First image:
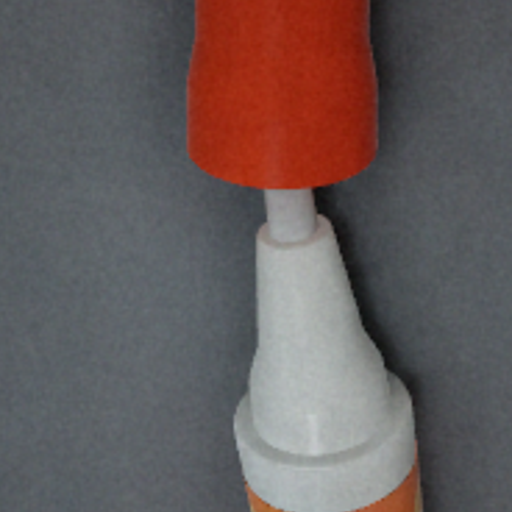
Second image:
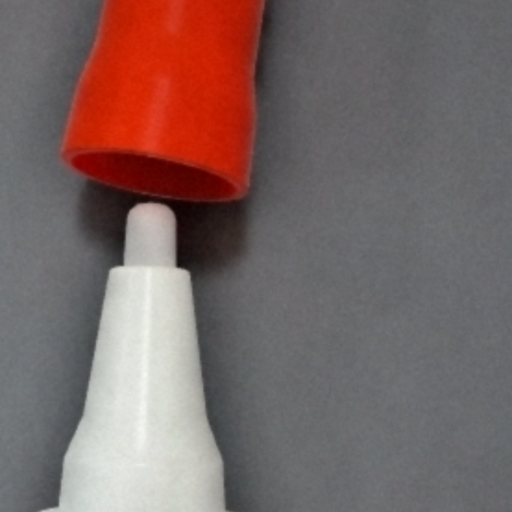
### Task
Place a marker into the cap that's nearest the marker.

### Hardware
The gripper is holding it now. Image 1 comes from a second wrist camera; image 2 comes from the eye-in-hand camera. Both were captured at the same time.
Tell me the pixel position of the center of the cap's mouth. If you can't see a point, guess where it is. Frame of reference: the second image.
(154, 177)
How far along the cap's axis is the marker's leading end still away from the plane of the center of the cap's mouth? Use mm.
2 mm
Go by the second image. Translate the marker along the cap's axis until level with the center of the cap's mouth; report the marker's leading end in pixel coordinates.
(156, 176)
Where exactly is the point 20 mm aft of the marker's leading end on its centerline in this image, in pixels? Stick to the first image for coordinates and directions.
(317, 378)
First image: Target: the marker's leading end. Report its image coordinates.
(285, 172)
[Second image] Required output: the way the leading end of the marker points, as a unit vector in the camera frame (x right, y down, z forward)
[0.03, -1.00, 0.05]
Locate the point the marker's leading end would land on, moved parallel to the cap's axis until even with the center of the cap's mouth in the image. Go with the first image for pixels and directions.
(285, 147)
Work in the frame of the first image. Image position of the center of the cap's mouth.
(282, 145)
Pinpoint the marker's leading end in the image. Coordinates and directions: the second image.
(152, 204)
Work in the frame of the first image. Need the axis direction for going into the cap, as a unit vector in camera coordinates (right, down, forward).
[0.02, -0.83, -0.56]
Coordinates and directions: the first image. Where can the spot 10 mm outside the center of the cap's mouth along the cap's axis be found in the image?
(282, 258)
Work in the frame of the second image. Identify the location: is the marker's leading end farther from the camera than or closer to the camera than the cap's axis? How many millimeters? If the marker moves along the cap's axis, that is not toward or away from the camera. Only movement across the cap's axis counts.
0 mm
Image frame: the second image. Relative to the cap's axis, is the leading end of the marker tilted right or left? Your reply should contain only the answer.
left
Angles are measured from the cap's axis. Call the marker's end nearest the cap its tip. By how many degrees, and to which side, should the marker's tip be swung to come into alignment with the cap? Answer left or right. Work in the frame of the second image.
8 degrees, right
